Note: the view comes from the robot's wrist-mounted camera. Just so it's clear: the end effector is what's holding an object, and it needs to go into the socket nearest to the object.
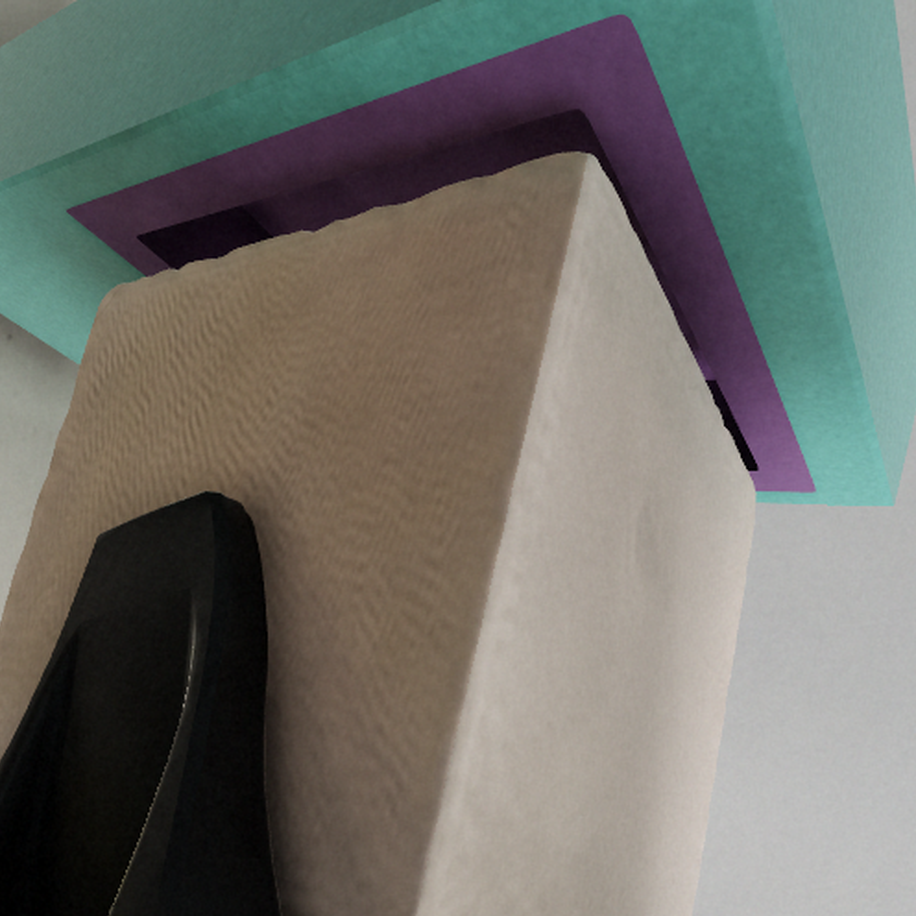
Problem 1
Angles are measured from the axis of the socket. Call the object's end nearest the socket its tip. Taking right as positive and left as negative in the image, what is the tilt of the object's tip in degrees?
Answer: -4°

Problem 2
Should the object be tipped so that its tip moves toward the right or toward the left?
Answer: Its tip should move toward the right.

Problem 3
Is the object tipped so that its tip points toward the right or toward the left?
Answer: Its tip points toward the left.

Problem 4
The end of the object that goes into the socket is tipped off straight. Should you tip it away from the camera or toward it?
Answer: toward

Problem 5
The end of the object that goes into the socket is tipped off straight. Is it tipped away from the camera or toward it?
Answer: away

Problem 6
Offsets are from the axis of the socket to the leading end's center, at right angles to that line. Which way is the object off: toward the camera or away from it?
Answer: Toward the camera, 6 mm.

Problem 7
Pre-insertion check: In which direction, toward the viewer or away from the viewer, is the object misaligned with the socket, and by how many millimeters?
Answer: Toward the viewer, 6 mm
